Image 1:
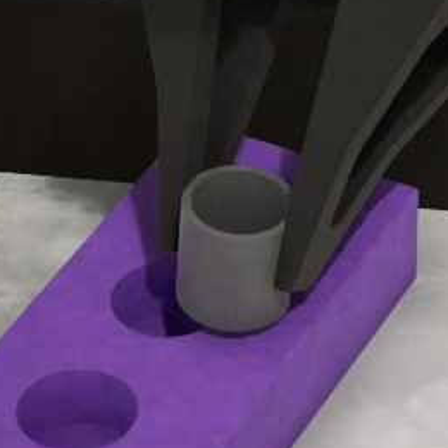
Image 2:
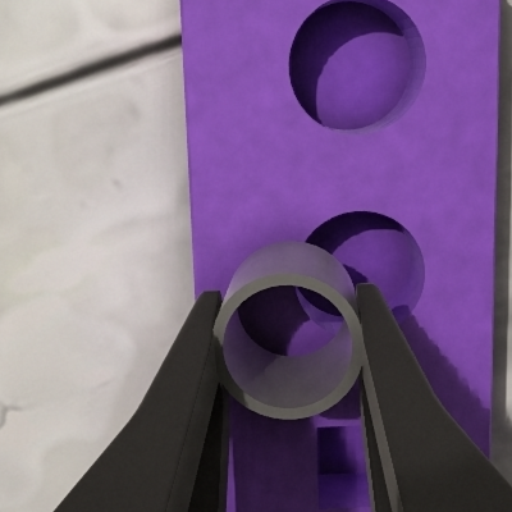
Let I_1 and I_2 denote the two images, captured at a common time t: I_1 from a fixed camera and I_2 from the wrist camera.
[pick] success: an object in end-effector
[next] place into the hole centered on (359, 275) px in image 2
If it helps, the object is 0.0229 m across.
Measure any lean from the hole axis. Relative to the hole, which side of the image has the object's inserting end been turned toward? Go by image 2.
Right
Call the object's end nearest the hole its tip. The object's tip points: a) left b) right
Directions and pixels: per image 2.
b
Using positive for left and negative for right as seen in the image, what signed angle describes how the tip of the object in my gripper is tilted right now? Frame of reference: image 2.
-5°
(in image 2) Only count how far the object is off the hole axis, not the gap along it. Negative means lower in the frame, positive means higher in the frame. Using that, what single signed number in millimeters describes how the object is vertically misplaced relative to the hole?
-4.4 mm
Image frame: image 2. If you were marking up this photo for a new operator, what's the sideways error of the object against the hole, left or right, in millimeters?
Left, 12.5 mm
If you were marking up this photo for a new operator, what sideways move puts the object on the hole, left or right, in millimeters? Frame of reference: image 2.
Right, 12.5 mm
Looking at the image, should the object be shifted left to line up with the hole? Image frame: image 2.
No
